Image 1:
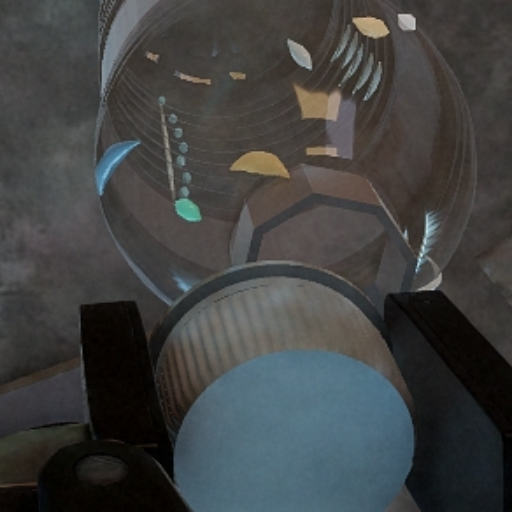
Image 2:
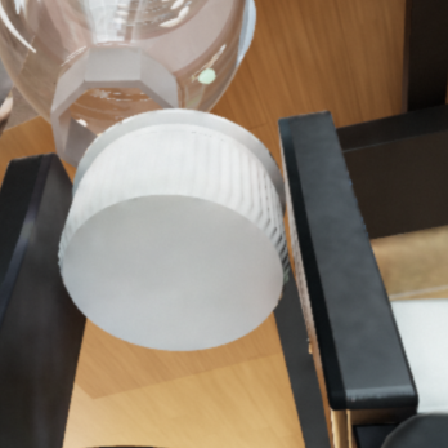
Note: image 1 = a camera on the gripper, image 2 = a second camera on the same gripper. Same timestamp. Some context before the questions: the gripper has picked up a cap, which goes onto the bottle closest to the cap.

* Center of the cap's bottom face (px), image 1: (266, 370)
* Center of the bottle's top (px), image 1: (328, 276)
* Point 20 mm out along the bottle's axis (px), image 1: (355, 345)
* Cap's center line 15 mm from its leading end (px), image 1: (293, 450)
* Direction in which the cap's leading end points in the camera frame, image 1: [-0.03, -0.33, 0.94]
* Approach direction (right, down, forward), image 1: [0.05, -0.22, 0.97]
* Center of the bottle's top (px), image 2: (116, 134)
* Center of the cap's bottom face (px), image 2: (178, 200)
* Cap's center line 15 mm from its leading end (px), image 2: (172, 277)
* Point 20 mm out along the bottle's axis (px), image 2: (110, 213)
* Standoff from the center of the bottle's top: 22.1 mm
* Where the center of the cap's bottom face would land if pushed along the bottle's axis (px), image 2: (172, 112)
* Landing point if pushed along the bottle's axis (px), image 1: (247, 292)

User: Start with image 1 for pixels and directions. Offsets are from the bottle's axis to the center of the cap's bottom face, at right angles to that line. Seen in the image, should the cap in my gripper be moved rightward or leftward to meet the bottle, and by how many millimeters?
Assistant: Rightward, 11.1 mm

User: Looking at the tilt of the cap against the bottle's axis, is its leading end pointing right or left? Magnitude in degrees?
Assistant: Left, 2.4 degrees

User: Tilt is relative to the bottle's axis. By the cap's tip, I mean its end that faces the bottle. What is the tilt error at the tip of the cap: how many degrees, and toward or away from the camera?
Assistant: 7.7° toward the camera

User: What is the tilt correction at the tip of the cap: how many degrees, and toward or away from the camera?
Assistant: 7.7° away from the camera

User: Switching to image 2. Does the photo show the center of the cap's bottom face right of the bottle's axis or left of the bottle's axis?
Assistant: Right

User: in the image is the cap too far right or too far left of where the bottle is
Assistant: too far right

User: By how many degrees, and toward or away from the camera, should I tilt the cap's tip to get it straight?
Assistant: 5.3 degrees, toward the camera.
